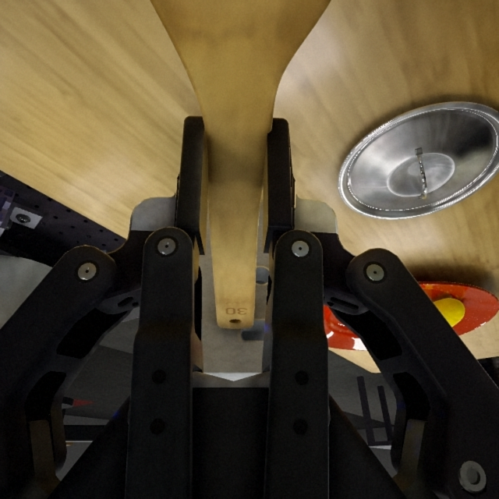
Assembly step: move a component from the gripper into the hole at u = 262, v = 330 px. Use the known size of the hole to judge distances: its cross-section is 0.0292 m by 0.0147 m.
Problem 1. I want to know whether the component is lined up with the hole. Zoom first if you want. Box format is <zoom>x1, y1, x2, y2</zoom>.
<zoom>120, 240, 290, 410</zoom>
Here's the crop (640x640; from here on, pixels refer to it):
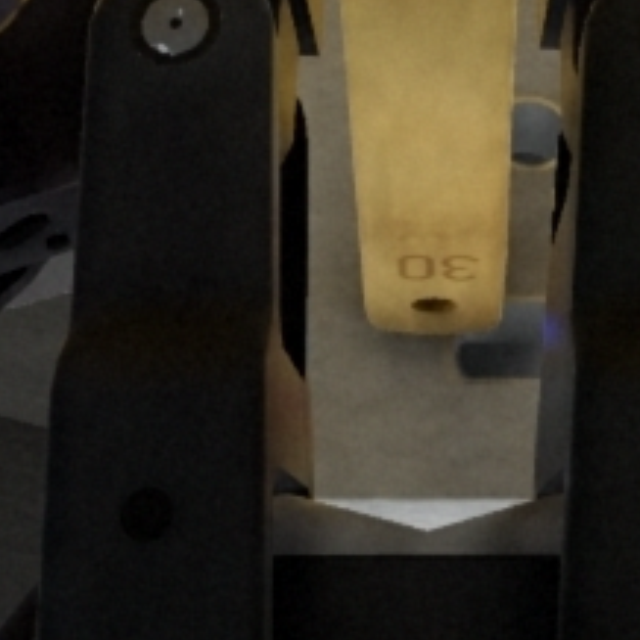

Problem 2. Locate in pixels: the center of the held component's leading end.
[434, 313]

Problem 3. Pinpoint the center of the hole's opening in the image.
[535, 339]

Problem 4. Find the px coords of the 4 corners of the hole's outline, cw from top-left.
[456, 301], [611, 302], [615, 379], [455, 378]

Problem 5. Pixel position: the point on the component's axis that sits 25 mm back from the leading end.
[434, 260]

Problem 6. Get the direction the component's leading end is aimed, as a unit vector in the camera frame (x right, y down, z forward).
[-0.03, 0.54, 0.84]

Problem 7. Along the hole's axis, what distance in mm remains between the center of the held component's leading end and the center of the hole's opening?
0.7 mm

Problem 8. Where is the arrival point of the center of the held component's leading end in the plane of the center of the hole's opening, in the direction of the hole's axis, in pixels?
[434, 314]

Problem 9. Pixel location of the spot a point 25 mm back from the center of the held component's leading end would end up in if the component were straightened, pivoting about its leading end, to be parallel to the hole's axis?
[433, 262]

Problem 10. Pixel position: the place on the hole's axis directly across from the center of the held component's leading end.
[535, 338]

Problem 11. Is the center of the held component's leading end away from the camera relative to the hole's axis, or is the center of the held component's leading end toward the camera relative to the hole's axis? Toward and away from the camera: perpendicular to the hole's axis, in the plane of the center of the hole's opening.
away
